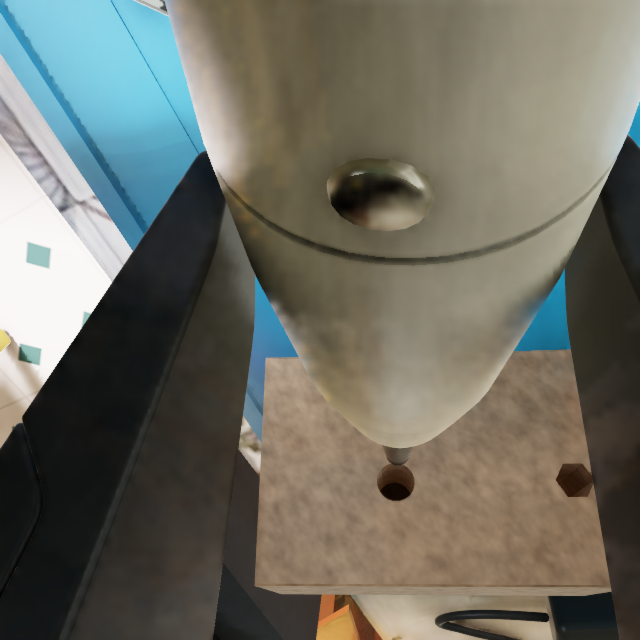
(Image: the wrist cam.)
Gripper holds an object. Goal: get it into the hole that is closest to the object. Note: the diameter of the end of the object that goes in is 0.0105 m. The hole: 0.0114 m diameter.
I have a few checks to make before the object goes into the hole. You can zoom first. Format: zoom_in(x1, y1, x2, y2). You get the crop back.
zoom_in(340, 420, 450, 530)
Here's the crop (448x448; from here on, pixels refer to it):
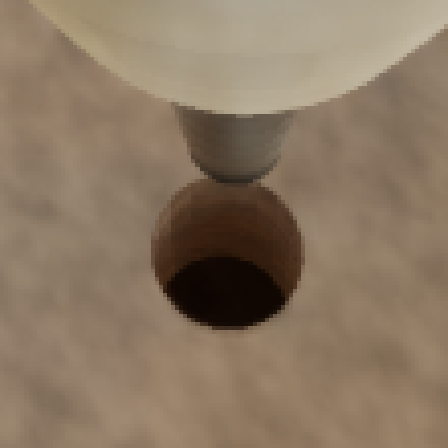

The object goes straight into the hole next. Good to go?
Not yet. Shift the object 2 mm toward the bottom of the picture. Then guide it straight in.

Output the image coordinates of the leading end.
(234, 137)

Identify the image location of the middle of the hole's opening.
(227, 251)

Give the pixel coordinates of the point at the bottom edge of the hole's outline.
(231, 330)

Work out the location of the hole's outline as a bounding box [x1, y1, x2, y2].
[151, 175, 304, 329]

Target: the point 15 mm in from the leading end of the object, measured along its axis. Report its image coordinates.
(236, 79)

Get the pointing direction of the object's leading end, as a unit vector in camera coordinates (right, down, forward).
[0.10, 0.42, 0.90]

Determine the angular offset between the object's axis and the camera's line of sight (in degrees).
13

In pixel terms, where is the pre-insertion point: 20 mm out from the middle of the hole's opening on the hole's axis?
(230, 192)

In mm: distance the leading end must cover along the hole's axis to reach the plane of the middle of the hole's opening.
Hard to tell when looking along the axis: roughly 12 to 33 mm. A look from the side would help.

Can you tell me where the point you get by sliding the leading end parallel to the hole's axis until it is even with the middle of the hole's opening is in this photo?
(230, 222)
